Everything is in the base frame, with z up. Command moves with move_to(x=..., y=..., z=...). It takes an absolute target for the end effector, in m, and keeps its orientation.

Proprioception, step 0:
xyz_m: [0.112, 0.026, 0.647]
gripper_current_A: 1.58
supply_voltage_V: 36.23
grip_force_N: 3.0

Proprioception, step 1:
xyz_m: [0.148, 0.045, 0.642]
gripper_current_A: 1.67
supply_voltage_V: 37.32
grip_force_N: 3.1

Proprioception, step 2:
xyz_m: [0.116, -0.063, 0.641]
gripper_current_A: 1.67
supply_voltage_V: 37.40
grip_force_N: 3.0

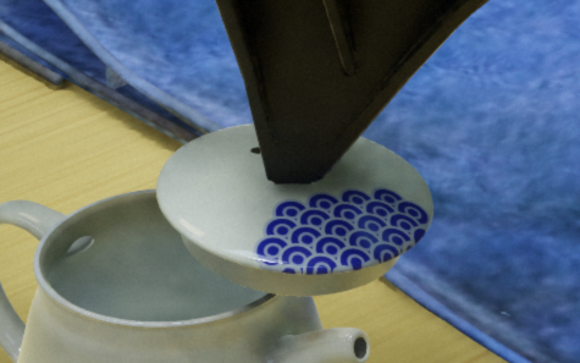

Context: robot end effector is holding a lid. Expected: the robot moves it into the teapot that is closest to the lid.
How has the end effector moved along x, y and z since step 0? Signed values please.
[0.004, -0.089, -0.006]

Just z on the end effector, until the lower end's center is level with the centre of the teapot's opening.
move_to(x=0.116, y=-0.063, z=0.637)

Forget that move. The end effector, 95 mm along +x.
move_to(x=0.211, y=-0.063, z=0.641)
